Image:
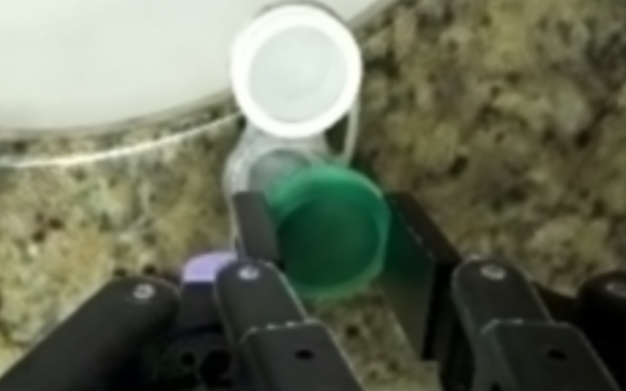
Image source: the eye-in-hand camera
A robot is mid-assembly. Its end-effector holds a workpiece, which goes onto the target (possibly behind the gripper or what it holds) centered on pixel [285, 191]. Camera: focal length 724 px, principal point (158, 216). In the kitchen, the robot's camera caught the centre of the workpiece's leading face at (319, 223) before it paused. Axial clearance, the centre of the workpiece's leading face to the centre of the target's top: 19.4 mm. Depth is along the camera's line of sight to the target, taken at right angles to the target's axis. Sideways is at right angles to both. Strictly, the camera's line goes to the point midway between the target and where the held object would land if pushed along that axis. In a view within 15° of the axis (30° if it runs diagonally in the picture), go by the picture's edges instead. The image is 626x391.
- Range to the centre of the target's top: 19.1 cm
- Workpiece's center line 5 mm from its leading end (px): (323, 234)
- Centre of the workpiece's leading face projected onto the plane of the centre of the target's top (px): (306, 193)
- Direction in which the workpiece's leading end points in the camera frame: [0.02, -0.48, 0.88]
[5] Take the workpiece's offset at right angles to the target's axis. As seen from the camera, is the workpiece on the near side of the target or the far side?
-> far
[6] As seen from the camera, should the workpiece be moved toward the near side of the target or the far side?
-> near
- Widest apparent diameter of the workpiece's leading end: 134 px
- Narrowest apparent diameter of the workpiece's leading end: 112 px
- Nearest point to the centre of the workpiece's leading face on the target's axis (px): (295, 222)
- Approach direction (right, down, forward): [0.03, -0.40, 0.92]
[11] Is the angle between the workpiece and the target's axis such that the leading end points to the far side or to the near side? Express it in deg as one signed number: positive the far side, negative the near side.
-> -5.0
